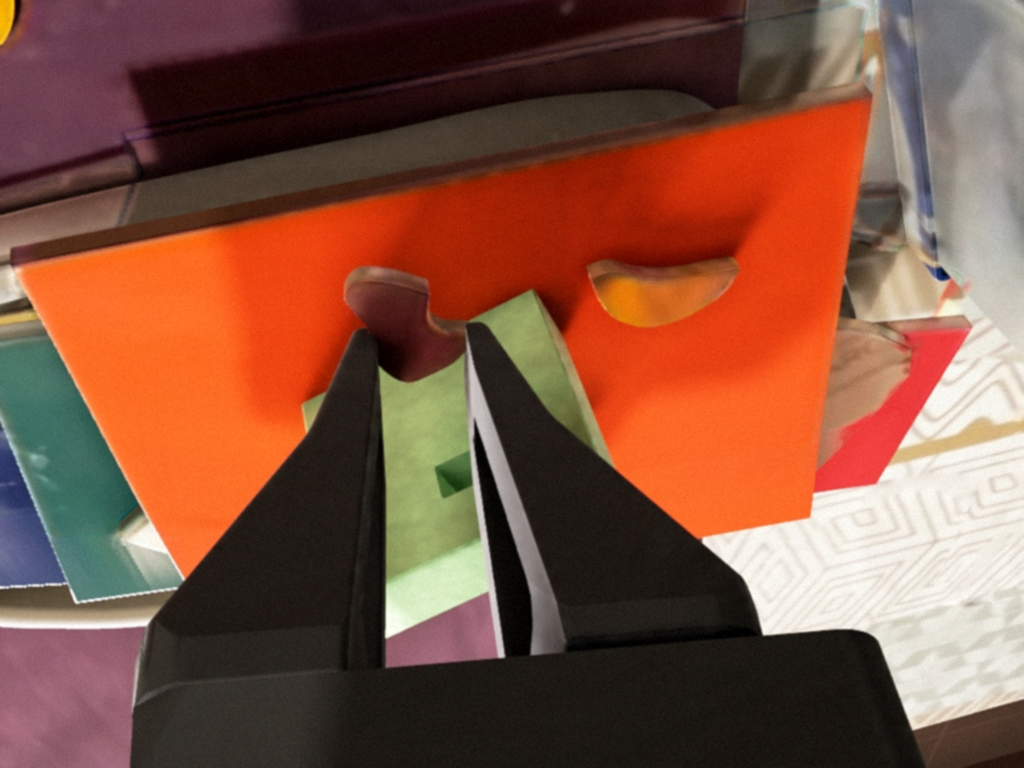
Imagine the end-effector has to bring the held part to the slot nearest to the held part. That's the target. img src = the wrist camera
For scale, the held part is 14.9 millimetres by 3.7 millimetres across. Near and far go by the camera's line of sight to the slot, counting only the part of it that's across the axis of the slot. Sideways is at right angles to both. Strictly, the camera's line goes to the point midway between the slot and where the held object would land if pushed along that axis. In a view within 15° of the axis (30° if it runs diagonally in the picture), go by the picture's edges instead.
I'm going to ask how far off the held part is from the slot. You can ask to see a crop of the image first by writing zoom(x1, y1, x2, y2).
zoom(240, 200, 630, 590)
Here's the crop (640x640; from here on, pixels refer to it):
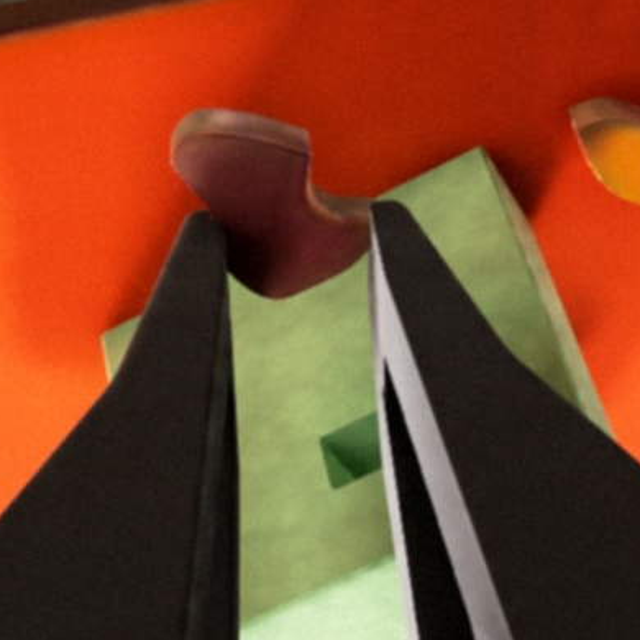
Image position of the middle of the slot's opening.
[401, 428]
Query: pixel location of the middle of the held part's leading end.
[328, 269]
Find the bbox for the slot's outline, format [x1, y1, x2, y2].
[317, 366, 487, 491]
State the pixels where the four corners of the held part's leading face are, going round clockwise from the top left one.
[273, 284], [380, 228], [383, 253], [275, 309]
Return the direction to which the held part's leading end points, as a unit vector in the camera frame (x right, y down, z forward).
[0.49, 0.60, 0.63]
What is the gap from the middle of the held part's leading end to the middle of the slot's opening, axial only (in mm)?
29 mm
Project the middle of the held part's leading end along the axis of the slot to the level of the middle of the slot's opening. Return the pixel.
[444, 419]
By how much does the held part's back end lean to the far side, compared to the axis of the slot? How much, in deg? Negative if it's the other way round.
9.9
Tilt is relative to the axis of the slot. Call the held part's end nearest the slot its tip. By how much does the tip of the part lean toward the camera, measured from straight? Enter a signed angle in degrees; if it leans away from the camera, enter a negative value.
9.9°
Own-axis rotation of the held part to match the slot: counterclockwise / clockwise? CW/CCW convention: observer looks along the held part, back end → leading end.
counterclockwise
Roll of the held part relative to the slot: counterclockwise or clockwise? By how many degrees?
clockwise, 4.2 deg
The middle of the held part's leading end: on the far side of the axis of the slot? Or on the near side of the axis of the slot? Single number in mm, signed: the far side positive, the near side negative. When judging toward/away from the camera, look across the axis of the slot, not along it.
-3
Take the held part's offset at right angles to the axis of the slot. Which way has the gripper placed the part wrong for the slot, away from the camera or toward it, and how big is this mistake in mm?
Toward the camera, 3 mm.
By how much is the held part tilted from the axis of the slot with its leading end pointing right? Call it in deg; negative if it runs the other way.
2.5
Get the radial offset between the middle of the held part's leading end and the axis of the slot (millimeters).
5 mm
